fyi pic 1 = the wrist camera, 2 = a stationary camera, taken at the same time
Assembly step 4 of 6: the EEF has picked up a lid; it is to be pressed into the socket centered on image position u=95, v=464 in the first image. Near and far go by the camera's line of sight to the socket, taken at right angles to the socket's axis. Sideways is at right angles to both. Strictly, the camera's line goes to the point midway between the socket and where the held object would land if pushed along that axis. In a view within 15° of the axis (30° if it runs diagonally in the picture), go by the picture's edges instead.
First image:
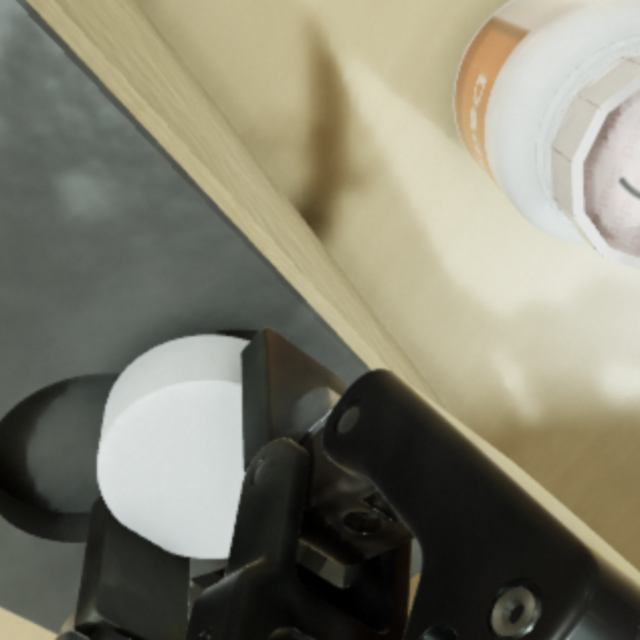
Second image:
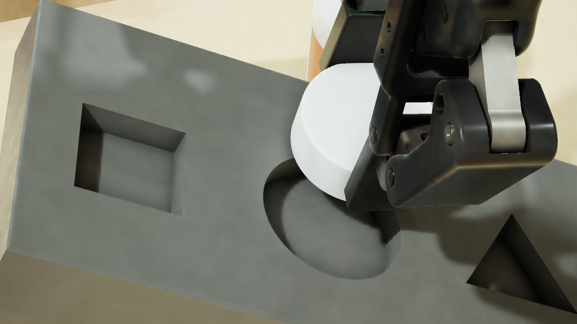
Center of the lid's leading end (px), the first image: (211, 427)
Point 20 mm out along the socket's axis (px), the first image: (112, 529)
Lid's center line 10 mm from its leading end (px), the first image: (210, 456)
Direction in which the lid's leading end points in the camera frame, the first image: [-0.02, -0.61, 0.79]
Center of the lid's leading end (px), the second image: (357, 145)
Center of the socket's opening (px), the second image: (333, 216)
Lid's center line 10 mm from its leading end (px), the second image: (364, 128)
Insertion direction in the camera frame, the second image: [-0.41, 0.61, 0.68]
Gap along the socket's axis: 7.6 mm
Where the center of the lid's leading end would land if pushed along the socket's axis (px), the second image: (347, 160)
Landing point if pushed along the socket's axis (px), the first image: (202, 404)

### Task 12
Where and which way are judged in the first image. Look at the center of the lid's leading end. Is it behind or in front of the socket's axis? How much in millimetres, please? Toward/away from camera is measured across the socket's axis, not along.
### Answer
7.0 mm in front

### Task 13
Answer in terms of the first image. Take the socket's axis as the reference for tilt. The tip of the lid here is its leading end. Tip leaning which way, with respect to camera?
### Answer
Away from the camera.

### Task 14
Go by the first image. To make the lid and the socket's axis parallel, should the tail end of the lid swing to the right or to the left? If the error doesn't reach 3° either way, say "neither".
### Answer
Right

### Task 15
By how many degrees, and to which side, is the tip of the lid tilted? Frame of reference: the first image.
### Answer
14° to the right

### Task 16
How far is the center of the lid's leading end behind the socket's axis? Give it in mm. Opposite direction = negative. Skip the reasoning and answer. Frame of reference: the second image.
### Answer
+25.6
